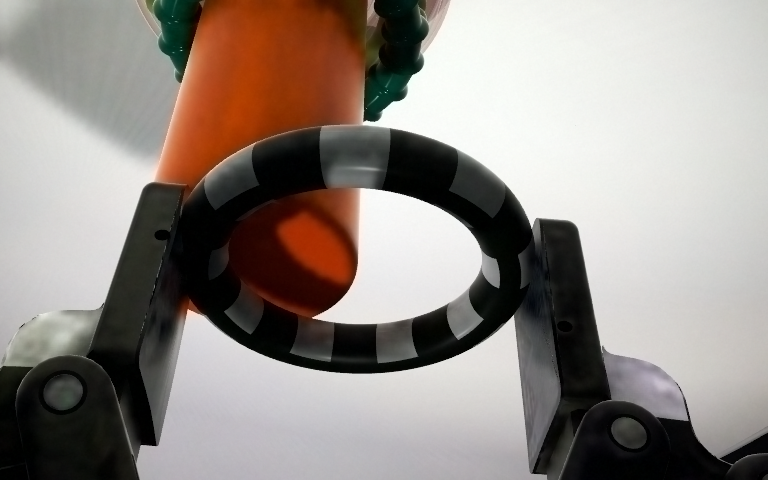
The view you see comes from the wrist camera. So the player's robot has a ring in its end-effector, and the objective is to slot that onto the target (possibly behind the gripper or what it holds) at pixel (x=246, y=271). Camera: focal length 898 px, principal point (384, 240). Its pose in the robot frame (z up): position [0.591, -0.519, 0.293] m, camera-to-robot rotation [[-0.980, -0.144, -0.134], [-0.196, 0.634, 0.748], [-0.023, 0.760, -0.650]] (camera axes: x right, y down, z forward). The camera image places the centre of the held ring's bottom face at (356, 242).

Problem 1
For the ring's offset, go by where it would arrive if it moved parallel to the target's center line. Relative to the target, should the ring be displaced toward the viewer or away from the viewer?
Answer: Away from the viewer

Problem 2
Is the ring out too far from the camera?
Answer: No

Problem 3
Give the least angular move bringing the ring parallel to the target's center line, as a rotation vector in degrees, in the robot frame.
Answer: [1, 1, 0]

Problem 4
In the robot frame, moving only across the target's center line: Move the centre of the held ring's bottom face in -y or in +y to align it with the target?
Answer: +y

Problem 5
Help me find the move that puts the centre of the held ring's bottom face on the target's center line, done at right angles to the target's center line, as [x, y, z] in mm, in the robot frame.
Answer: [17.8, 15.2, 0.0]

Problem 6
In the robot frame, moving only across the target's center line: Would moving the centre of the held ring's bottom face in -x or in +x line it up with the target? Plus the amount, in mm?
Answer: +x, 17.8 mm

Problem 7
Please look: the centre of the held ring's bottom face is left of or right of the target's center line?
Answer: Right

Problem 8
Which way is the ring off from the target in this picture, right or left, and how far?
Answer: Right, 18.6 mm

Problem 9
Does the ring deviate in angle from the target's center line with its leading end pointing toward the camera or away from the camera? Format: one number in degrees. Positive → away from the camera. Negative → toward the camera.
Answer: -1

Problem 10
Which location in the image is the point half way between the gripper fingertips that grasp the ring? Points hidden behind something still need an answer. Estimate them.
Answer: (357, 219)

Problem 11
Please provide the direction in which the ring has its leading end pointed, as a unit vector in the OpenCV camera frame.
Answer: [0.01, -0.77, 0.64]

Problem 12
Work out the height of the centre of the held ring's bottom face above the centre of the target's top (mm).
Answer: 2.4 mm

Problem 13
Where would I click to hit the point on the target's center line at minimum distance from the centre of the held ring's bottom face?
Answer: (245, 281)

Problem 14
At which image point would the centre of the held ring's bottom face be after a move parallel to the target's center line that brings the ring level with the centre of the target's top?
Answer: (356, 232)
